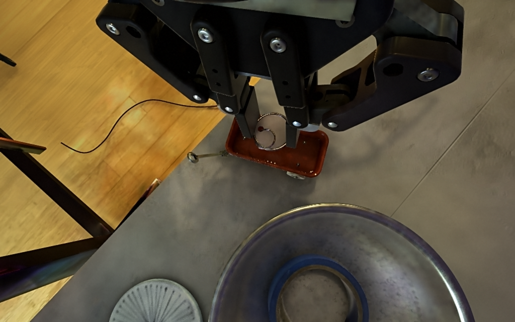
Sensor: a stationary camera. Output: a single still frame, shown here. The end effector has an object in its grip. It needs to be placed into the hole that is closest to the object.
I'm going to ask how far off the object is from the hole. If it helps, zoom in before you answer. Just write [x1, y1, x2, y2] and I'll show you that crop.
[180, 40, 370, 230]
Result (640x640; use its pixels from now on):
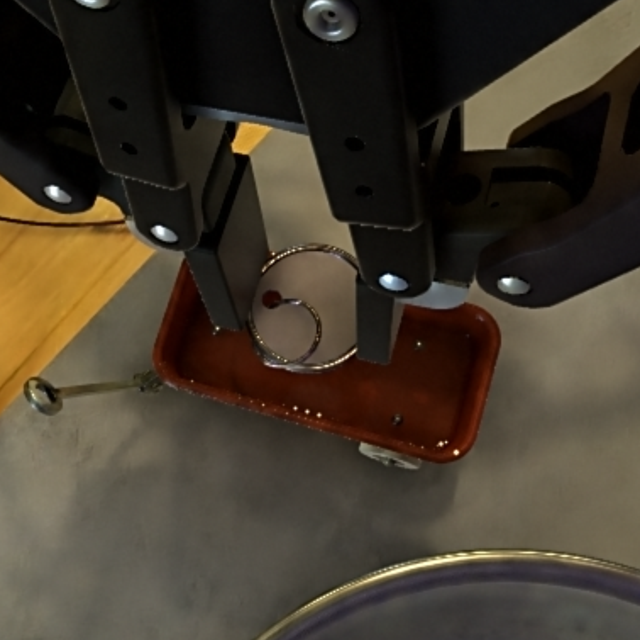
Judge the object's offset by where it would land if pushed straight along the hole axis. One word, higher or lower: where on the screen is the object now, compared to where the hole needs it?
lower
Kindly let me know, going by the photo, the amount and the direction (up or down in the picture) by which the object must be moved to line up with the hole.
Up, 7.1 mm
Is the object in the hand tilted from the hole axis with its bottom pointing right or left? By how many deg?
3° right
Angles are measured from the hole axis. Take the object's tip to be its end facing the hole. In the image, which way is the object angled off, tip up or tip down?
Tip down
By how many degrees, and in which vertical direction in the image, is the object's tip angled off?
7° down
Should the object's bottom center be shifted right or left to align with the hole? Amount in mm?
4.4 mm right
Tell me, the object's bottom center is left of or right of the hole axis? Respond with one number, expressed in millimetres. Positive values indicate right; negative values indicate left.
-4.4
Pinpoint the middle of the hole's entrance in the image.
x=324, y=345
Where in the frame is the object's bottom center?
x=307, y=310
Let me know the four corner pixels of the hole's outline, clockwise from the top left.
x=197, y=239, x=498, y=318, x=461, y=459, x=154, y=371
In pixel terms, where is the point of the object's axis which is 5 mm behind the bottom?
x=305, y=301
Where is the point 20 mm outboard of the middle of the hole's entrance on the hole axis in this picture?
x=325, y=327
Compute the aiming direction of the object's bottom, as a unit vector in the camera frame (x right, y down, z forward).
[0.12, 0.29, 0.95]
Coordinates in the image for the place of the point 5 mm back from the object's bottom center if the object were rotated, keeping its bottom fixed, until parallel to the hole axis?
x=307, y=304
